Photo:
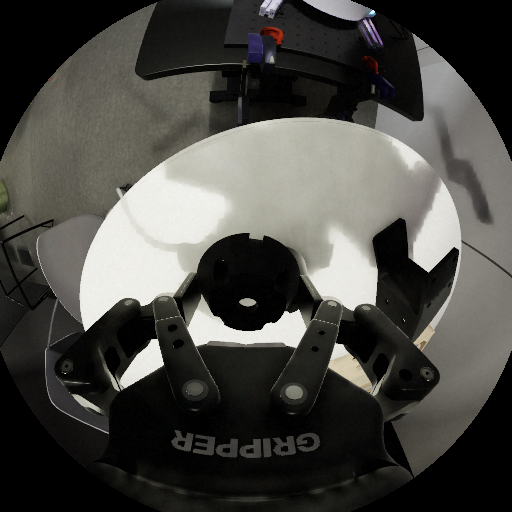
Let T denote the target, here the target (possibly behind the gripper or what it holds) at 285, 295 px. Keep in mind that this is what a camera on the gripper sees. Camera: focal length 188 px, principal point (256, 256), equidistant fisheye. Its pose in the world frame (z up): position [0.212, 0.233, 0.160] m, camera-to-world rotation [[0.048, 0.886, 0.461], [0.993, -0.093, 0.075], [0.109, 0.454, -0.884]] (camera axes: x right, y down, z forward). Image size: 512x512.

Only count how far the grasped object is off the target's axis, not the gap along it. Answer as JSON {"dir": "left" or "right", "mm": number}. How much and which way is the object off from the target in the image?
{"dir": "left", "mm": 25.1}
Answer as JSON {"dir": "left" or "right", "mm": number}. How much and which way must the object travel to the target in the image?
{"dir": "right", "mm": 25.1}
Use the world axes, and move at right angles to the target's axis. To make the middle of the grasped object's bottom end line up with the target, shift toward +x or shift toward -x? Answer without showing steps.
+x
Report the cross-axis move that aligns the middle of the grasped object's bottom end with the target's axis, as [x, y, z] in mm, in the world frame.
[28.9, 31.4, 0.0]
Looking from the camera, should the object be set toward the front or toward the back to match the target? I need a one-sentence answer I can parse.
It should be set toward the back.
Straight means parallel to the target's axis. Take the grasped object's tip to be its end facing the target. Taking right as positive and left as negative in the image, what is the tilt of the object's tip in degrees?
5°
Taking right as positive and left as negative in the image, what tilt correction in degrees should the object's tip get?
-5°
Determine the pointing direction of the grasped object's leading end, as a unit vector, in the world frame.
[0.02, 0.09, -1.00]
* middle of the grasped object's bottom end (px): (248, 282)
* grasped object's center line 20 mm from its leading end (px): (247, 301)
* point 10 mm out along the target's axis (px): (288, 303)
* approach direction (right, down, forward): [-0.11, -0.45, 0.88]
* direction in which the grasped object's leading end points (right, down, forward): [-0.02, -0.45, 0.90]
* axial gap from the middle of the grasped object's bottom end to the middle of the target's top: 14.9 mm
